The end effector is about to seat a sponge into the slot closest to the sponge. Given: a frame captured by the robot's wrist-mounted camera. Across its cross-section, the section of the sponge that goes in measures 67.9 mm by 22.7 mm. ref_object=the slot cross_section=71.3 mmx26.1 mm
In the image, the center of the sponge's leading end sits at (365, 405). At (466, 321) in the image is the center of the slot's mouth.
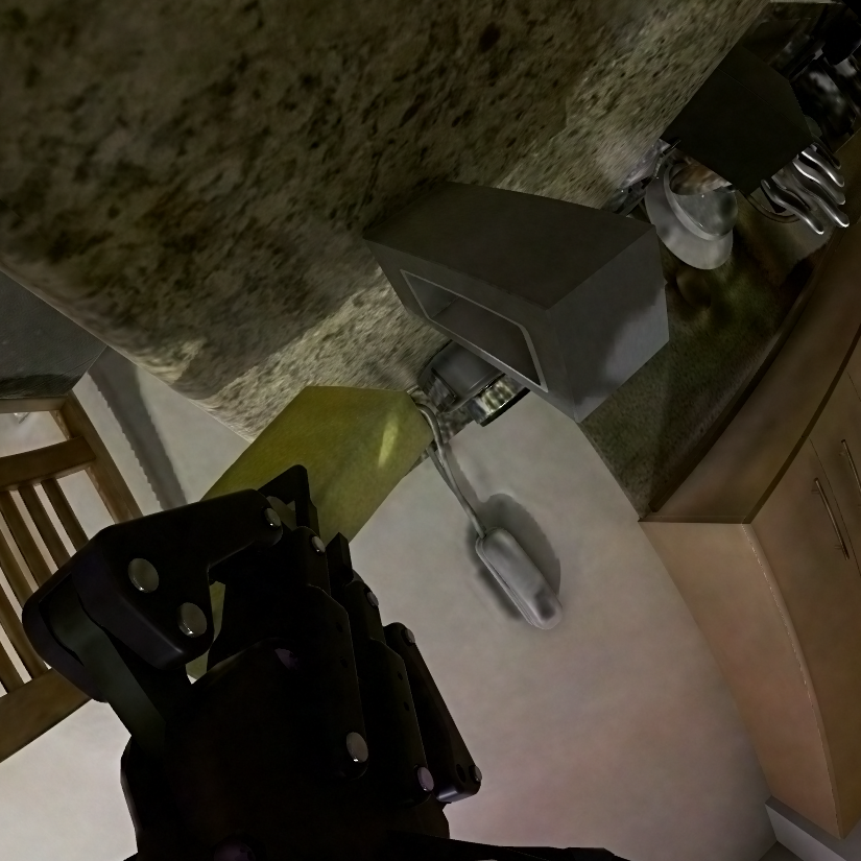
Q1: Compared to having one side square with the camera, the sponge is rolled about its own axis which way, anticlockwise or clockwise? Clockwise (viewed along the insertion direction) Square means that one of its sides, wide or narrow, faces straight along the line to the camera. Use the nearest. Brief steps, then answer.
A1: Across its leading end, its midline runs from (350, 384) to (379, 425)
Square to the camera, that would run from (344, 386) to (386, 423)
So it's rolled about 29° clockwise
=> clockwise
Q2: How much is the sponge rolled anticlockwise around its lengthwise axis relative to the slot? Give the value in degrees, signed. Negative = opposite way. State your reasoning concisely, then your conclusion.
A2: Across its leading end, its midline runs from (350, 384) to (379, 425)
Matched to the slot, that would run from (353, 384) to (376, 424)
So it's rolled about 10° anticlockwise
=> 10
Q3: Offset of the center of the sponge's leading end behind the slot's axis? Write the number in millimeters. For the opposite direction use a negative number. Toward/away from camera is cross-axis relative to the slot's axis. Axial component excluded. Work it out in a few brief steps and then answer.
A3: Leading end at (365, 405), slot at (466, 321)
Gap along the axis ≈ 46.6 mm
Pushed straight in, it lands at (453, 335)
Its miss has a component of 18.8 px away from the viewer
Scale that way ≈ 0.79 px/mm
Offset = 18.8 / 0.79 = 23.8 mm
=> 23.8
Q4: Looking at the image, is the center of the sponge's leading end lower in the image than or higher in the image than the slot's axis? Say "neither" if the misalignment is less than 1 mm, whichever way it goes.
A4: lower
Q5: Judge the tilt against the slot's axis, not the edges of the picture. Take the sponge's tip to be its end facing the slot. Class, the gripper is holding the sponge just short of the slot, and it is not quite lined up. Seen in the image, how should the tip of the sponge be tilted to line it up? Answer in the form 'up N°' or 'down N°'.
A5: down 8°
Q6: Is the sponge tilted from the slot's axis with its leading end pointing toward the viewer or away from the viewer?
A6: away
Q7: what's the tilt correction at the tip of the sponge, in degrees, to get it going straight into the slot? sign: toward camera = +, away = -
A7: +21°
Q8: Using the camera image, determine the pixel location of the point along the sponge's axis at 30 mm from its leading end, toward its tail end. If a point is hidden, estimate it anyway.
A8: (316, 459)
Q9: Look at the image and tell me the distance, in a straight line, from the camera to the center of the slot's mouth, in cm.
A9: 18.0 cm
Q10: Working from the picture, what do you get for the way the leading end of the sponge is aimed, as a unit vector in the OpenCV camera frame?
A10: [0.63, -0.74, 0.25]
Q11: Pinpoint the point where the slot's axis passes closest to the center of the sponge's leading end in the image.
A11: (366, 399)
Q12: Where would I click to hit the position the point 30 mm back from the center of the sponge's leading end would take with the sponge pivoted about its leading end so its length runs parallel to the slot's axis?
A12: (307, 452)
